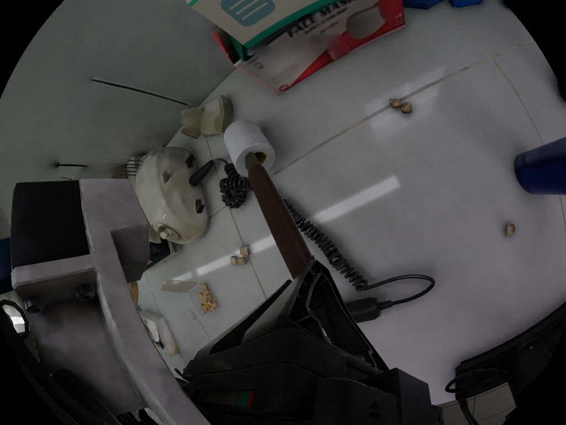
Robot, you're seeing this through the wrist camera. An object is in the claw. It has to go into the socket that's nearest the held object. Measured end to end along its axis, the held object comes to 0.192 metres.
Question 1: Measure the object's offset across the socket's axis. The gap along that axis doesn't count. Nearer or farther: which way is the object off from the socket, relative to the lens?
Nearer

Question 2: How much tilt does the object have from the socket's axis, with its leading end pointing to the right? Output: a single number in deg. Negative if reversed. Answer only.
1

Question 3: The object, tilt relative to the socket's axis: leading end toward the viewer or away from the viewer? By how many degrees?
1° away

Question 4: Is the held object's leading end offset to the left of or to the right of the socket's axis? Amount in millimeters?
4.0 mm left

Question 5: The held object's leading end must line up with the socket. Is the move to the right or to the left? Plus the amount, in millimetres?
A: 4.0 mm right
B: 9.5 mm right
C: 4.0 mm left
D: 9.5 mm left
A
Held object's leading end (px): (247, 154)
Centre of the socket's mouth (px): (255, 161)
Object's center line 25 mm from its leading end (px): (255, 170)
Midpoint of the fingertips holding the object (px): (306, 276)
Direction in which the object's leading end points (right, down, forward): [-0.39, -0.76, 0.53]
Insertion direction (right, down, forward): [-0.41, -0.75, 0.52]
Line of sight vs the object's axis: 40°
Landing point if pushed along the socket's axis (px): (247, 153)
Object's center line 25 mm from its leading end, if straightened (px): (256, 170)
